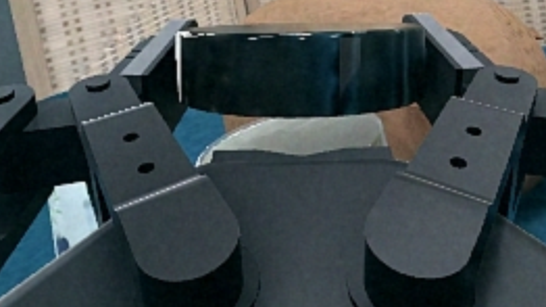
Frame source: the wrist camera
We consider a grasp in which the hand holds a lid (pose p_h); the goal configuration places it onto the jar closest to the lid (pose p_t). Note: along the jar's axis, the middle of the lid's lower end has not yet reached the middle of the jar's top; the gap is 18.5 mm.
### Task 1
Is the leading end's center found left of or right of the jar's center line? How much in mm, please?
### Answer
6.3 mm right
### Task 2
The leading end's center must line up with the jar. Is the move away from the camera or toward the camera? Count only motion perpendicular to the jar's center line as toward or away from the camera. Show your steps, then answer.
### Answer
Leading end at (301, 91), jar at (288, 138)
Gap along the axis ≈ 18.5 mm
Pushed straight on, it lands at (315, 157)
Its miss has a component of 24.6 px toward the camera
Scale that way ≈ 1.32 px/mm
Offset = 24.6 / 1.32 = 18.6 mm
Answer: away
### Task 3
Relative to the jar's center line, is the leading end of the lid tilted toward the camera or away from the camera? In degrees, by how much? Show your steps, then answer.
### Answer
If it were straight, the lid would be seen about 75° from end-on
It's seen about 80° from end-on
Its top leans 80 - 75 = 5° away from the camera, so its leading end points toward the camera
Answer: 5° toward
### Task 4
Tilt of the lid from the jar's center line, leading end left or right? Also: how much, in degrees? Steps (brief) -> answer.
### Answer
Leading end at (301, 91)
10 mm back along its center line: (300, 53)
If it were straight, that would be at (293, 55)
The difference has a component of 7.2 px right
At about 3.75 px/mm, that's 7.2 / 3.75 = 1.9 mm
Its top leans asin(1.9 / 10) = 11° that way, so its leading end points left
Answer: 11° left
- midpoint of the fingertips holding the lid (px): (300, 44)
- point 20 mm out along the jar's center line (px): (275, 75)
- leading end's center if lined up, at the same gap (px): (276, 80)
